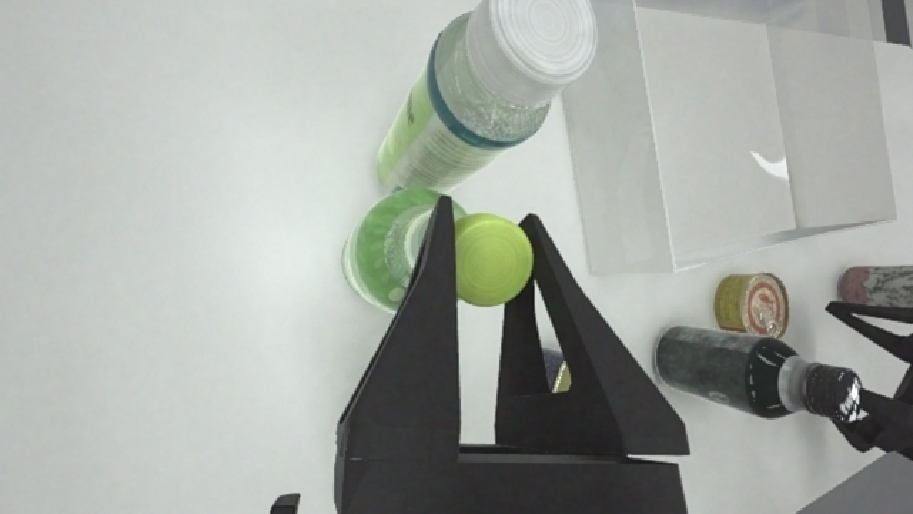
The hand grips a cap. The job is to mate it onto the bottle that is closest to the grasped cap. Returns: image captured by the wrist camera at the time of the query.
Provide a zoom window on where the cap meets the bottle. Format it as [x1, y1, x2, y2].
[390, 170, 550, 330]
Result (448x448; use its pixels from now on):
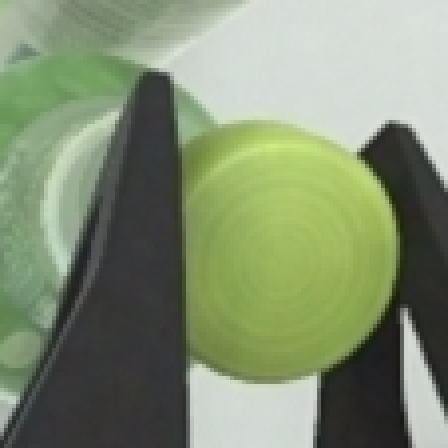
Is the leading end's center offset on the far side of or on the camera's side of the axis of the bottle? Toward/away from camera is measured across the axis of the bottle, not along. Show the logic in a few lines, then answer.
Leading end at (252, 242), bottle at (173, 208)
Gap along the axis ≈ 10.2 mm
Pushed straight on, it lands at (221, 246)
Its miss has a component of 40.9 px away from the camera
Scale that way ≈ 7.01 px/mm
Offset = 40.9 / 7.01 = 5.8 mm
=> Far side
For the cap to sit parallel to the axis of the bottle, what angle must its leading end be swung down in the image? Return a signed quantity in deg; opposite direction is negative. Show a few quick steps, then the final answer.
Leading end at (252, 242)
10 mm back along its center line: (277, 260)
If it were straight, that would be at (288, 237)
The difference has a component of 19.8 px down in the image
At about 8.78 px/mm, that's 19.8 / 8.78 = 2.3 mm
Its tail end leans asin(2.3 / 10) = 13° that way, so its leading end points up in the image
=> 13
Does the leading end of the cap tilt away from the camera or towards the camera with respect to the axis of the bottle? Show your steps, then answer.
Leading end at (252, 242)
10 mm back along its center line: (277, 260)
If it were straight, that would be at (288, 237)
The difference has a component of 13.8 px towards the camera
At about 7.85 px/mm, that's 13.8 / 7.85 = 1.8 mm
Its tail end leans asin(1.8 / 10) = 10° that way, so its leading end points away from the camera
=> Away
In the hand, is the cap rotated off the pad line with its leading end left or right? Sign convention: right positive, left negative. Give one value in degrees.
1
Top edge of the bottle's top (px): (156, 110)
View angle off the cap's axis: 20°
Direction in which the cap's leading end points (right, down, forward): [-0.21, -0.21, 0.95]
